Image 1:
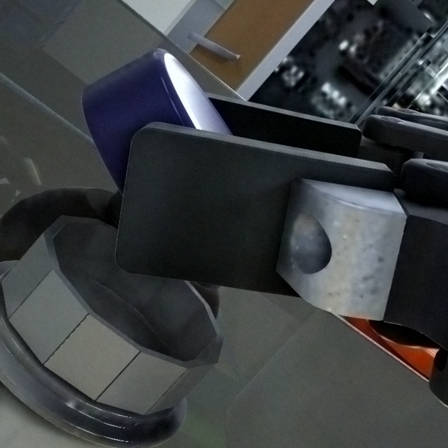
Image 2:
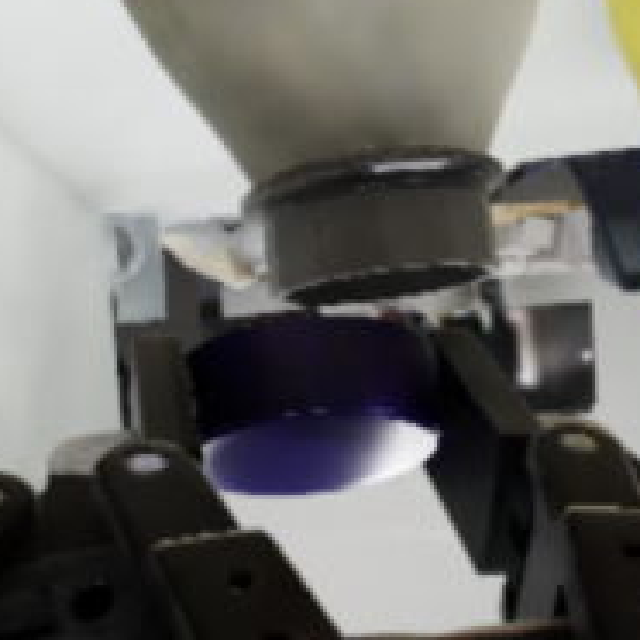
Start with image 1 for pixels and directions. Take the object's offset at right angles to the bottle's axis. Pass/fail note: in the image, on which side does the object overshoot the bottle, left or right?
Left

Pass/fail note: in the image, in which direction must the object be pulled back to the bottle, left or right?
Right

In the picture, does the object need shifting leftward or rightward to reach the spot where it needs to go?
It needs shifting rightward.

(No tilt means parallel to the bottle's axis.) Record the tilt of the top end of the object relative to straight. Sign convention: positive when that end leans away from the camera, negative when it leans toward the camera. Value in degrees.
5.5°

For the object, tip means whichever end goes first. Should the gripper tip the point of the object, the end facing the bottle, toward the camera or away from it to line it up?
Away from it

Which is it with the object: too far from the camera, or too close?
Too far from the camera, 11.8 mm.

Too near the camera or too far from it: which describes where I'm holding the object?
Too far from it.

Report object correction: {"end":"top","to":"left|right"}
{"end":"top","to":"left"}

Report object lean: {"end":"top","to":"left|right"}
{"end":"top","to":"right"}

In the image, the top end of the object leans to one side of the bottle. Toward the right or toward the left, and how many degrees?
Toward the right, 17.8°
